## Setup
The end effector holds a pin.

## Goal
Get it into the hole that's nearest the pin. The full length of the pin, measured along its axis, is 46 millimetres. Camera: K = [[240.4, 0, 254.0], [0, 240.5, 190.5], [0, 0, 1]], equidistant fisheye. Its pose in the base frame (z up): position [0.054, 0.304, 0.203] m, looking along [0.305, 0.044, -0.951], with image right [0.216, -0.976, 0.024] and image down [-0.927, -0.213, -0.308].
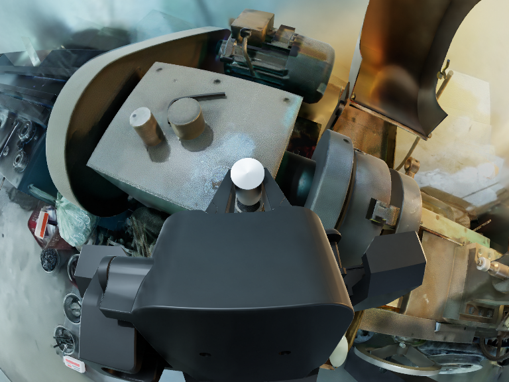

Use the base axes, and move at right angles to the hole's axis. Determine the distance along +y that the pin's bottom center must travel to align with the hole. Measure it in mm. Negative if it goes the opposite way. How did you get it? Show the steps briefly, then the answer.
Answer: Move right ≈ -0.2 mm, along [0.22, -0.98, 0.00]
Move to the far side ≈ -5.1 mm, along [0.98, 0.22, 0.00]
y: -0.2 × -0.98 + -5.1 × 0.22 = -0.9 mm
Final answer: -0.9
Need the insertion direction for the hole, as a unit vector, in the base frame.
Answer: [0.00, 0.00, -1.00]
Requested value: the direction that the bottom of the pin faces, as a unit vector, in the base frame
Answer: [0.01, -0.02, -1.00]
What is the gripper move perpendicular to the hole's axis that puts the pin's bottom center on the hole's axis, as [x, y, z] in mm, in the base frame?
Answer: [-5.0, -0.9, 0.0]
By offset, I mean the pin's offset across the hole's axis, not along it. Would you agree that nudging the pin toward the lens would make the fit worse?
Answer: No
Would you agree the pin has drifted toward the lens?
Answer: No
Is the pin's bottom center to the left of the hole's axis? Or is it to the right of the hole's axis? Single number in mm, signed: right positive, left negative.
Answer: 0.2
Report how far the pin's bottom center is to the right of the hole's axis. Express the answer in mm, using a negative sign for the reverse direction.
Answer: 0.2
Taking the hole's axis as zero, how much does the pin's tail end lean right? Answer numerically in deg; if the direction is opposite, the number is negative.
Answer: -1
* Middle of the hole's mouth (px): (248, 201)
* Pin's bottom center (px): (249, 193)
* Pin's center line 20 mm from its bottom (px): (248, 186)
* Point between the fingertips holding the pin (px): (246, 173)
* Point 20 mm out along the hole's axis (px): (248, 193)
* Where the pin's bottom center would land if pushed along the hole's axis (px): (249, 195)
